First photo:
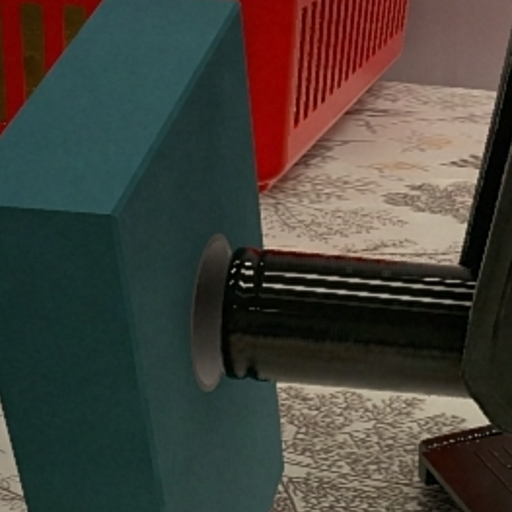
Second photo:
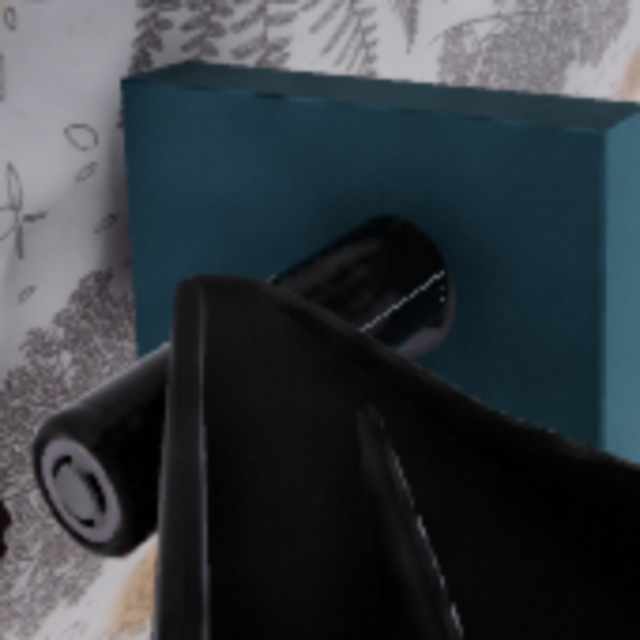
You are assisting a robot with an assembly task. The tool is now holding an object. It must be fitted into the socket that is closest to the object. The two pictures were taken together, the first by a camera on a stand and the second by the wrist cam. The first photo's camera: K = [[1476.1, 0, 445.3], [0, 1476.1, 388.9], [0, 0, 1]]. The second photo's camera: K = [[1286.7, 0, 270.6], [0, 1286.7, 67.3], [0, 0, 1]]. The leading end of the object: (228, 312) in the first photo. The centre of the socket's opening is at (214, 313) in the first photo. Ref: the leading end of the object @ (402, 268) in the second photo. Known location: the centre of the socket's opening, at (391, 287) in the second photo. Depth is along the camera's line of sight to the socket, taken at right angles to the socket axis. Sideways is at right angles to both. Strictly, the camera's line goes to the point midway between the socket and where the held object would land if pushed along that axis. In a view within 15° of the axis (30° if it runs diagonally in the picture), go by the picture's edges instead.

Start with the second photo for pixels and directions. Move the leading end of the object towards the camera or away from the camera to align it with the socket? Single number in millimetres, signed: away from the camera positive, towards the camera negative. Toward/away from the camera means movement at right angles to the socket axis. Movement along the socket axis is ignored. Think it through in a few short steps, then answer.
The second photo: leading end at (402, 268), socket at (391, 287)
The first photo: leading end at (228, 312), socket at (214, 313)
Let g be the gap along the axis, d the offset away from the second photo's camera, and s the offset downward in the second photo
s ≈ -1.7 mm
In the second photo it looks -3.1 mm out along the axis: 0.59 g + 0.81 d + 0.01 s = -3.1
In the first photo it looks 1.9 mm out along the axis: 0.96 g + 0.26 d + 0.08 s = 1.9
Solving: g = 3.9 mm, d = -6.7 mm
Answer: 6.7
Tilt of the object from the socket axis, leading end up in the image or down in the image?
up
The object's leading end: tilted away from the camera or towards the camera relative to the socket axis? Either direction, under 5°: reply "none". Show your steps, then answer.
If it were straight, the object would be seen about 35° from end-on
It's seen about 44° from end-on
Its back end leans 44 - 35 = 9° away from the camera, so its leading end points towards the camera
Answer: towards
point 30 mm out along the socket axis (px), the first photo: (420, 330)
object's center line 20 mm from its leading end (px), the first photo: (372, 324)
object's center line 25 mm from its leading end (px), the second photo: (300, 338)
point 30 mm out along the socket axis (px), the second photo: (283, 353)
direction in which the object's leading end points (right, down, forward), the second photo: [0.64, -0.28, 0.71]
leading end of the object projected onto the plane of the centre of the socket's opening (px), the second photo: (414, 260)
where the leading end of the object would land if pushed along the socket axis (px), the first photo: (200, 309)
